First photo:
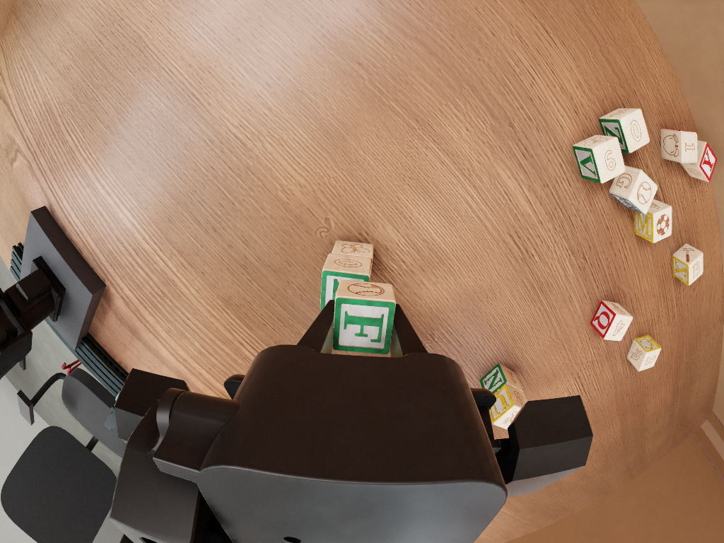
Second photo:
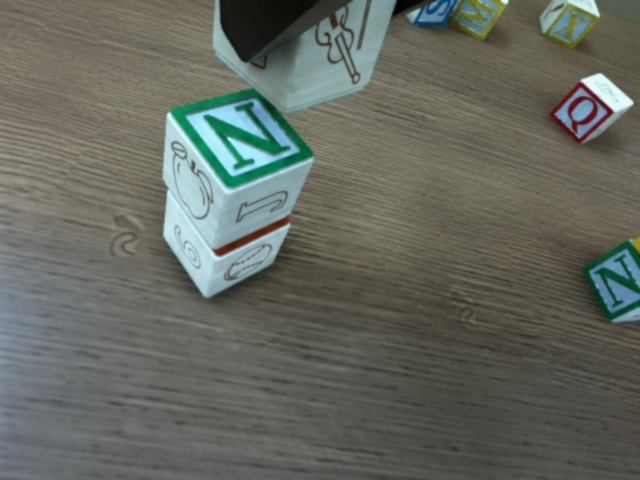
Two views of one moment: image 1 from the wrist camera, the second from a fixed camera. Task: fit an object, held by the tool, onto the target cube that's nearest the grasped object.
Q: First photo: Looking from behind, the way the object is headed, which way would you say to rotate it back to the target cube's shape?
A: Clockwise.
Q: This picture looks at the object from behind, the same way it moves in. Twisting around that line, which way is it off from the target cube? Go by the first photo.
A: Counterclockwise.
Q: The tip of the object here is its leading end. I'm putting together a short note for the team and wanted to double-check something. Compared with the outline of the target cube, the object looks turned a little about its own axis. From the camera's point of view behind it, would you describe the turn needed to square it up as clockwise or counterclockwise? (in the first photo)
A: Clockwise
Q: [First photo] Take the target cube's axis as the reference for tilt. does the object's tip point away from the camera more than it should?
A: yes
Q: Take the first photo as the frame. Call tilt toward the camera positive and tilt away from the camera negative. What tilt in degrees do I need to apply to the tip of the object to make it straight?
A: +9°
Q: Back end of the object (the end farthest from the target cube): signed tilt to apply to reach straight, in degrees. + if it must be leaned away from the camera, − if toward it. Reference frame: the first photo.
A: 9°
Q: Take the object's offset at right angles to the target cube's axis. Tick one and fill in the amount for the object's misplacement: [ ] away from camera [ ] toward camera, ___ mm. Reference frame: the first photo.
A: Toward camera, 3.0 mm
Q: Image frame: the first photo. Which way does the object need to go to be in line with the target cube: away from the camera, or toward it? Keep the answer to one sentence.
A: It needs to go away from the camera.
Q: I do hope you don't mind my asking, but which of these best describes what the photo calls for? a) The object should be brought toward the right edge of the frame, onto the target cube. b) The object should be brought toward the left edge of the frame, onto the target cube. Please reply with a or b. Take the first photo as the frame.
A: b
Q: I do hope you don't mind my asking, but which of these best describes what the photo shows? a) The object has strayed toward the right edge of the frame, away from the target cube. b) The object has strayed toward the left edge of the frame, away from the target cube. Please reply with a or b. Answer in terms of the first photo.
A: a
